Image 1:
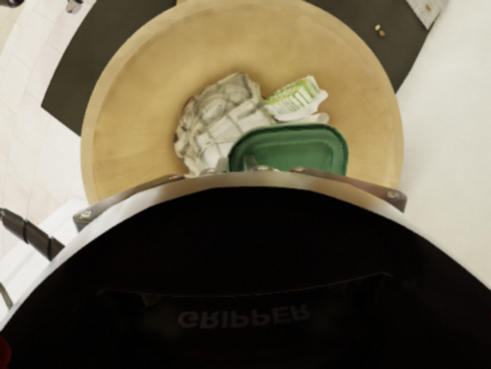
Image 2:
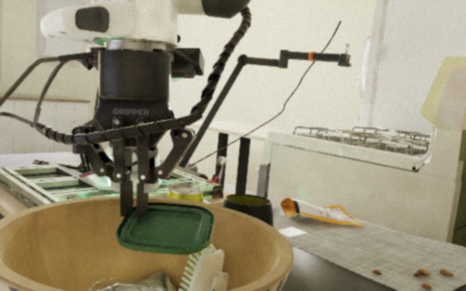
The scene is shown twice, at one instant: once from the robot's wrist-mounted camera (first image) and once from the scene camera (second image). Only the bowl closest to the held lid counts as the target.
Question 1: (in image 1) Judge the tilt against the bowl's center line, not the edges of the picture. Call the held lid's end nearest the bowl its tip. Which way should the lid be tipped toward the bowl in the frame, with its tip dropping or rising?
dropping
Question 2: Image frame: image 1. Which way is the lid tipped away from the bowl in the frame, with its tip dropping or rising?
rising
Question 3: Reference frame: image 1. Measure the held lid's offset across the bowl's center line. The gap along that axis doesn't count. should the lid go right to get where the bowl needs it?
no
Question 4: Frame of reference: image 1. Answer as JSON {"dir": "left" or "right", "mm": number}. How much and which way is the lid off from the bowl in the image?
{"dir": "right", "mm": 19.6}
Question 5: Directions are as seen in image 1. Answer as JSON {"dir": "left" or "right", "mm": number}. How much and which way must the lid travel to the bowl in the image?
{"dir": "left", "mm": 19.6}
